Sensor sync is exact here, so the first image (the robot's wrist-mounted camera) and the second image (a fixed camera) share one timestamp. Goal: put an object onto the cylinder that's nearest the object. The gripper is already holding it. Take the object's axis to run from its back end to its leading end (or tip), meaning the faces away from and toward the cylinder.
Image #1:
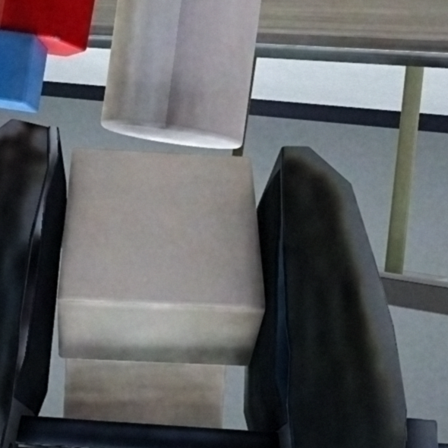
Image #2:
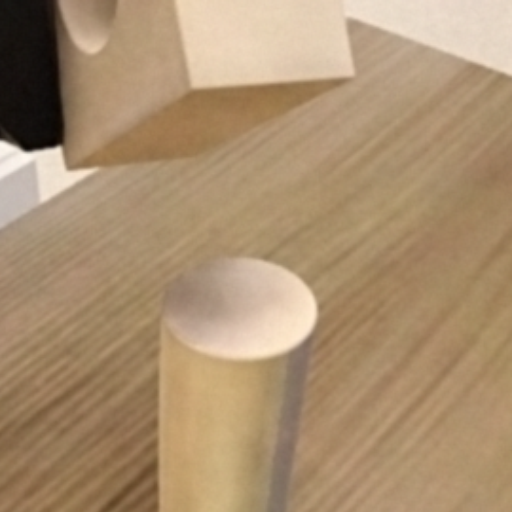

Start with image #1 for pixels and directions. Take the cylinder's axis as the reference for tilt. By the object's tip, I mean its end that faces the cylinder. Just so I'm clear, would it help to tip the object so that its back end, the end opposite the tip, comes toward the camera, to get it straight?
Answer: No
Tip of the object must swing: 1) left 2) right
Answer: 2
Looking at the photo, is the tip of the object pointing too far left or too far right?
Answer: It's pointing too far left.
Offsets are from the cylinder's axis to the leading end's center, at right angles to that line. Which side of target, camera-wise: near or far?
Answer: Near.
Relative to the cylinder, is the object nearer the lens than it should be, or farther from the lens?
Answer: Nearer
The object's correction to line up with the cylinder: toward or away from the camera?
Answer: Away
